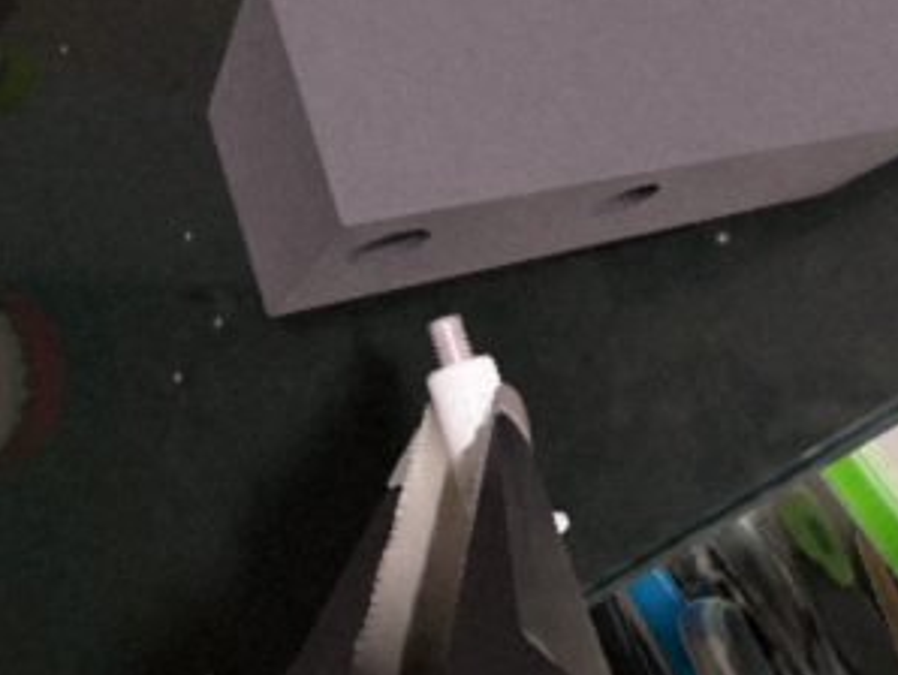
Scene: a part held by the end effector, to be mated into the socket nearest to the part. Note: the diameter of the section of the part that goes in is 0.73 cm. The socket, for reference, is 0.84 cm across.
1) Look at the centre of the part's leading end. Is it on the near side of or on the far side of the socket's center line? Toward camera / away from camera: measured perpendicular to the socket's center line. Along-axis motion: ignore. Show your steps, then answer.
Leading end at x=442, y=318, socket at x=388, y=247
Gap along the axis ≈ 6.8 mm
Pushed straight in, it lands at x=422, y=256
Its miss has a component of 18.8 px to the far side
Scale that way ≈ 2.38 px/mm
Offset = 18.8 / 2.38 = 7.9 mm
=> far side
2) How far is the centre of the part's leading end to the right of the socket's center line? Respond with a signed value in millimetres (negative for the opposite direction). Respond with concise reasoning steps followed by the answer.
Leading end at x=442, y=318, socket at x=388, y=247
Gap along the axis ≈ 6.8 mm
Pushed straight in, it lands at x=422, y=256
Its miss has a component of 29.3 px right
Scale that way ≈ 10.11 px/mm
Offset = 29.3 / 10.11 = 2.9 mm
=> 2.9
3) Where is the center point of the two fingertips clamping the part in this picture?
x=478, y=391
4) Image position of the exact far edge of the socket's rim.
x=392, y=257
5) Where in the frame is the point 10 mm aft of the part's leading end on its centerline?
x=473, y=412
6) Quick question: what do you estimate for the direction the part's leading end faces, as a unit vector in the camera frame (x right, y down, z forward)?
[-0.31, -0.94, 0.14]
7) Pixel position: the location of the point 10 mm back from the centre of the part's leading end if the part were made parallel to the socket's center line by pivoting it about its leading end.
x=473, y=411
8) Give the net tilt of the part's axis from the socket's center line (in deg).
1°
